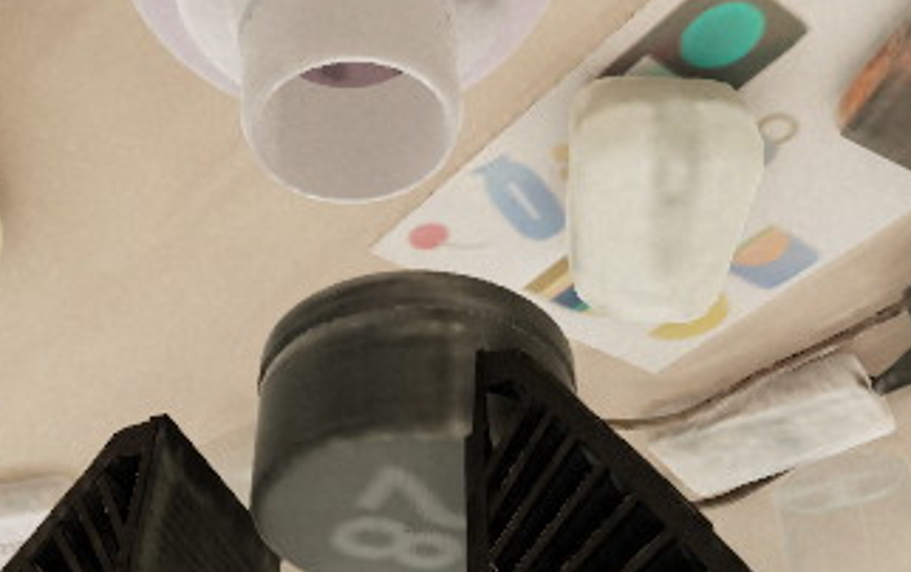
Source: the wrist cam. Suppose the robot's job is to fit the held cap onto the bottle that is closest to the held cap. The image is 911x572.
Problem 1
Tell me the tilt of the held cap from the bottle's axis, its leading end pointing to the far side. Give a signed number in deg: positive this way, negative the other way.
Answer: 4

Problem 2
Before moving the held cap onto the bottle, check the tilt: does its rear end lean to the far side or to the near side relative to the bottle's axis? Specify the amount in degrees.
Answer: near side, 4°

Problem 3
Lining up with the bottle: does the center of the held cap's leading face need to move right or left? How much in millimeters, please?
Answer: left, 5.3 mm

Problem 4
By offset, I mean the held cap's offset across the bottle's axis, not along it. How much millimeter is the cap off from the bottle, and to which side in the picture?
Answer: 5.3 mm to the right

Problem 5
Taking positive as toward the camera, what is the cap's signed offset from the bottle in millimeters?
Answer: -2.2 mm

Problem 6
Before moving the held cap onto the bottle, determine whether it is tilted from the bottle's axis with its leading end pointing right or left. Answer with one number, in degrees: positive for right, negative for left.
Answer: 5

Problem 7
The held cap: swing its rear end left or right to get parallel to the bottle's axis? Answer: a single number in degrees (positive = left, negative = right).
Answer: -5
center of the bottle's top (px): (353, 133)
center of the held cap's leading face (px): (418, 370)
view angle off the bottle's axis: 45°
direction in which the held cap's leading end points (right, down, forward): [-0.01, -0.74, 0.67]
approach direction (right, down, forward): [-0.09, -0.78, 0.62]
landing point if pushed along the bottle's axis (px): (400, 144)
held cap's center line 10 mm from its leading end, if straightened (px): (425, 460)
